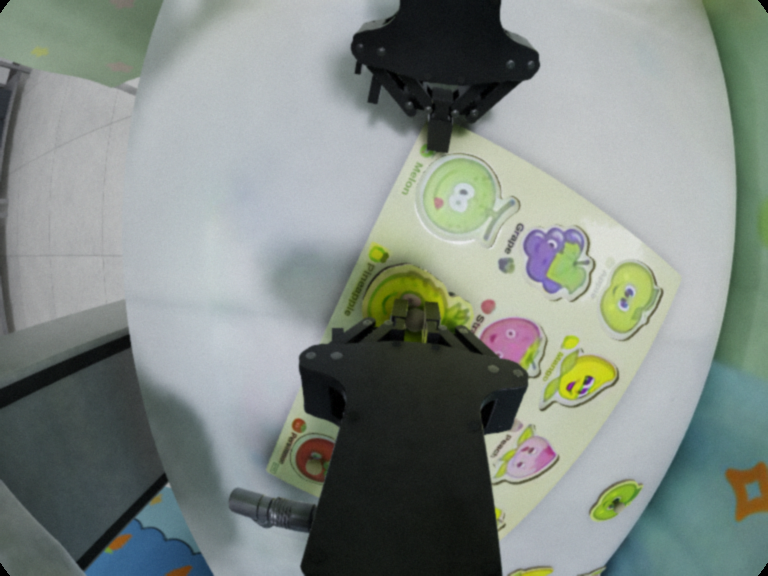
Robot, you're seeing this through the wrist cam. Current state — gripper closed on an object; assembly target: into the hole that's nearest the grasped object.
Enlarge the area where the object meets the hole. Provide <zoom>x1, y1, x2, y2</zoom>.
<zoom>280, 200, 470, 390</zoom>
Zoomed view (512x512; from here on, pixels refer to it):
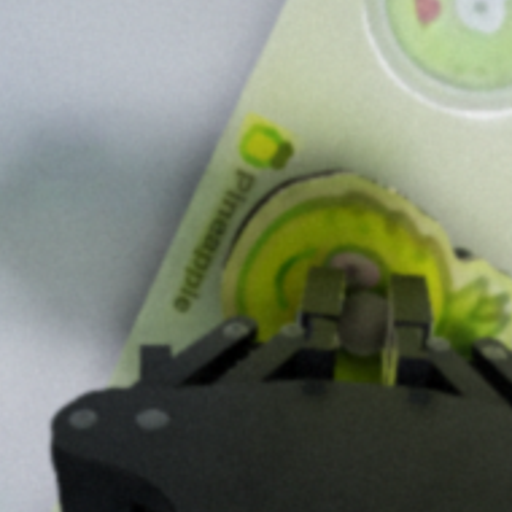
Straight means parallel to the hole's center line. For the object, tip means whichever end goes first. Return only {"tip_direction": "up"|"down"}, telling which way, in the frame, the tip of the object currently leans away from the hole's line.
{"tip_direction": "up"}
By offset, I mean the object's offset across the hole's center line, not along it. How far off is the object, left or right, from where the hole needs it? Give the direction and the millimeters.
2.4 mm right
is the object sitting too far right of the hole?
yes
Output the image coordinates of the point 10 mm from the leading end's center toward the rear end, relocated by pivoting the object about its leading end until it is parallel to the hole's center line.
(371, 318)
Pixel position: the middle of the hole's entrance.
(360, 298)
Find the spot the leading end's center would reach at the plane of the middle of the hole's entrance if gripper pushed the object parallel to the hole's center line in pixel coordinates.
(370, 292)
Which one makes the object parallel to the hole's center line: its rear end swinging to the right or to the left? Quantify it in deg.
0°
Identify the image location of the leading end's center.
(371, 306)
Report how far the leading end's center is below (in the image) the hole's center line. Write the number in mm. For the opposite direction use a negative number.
-1.4
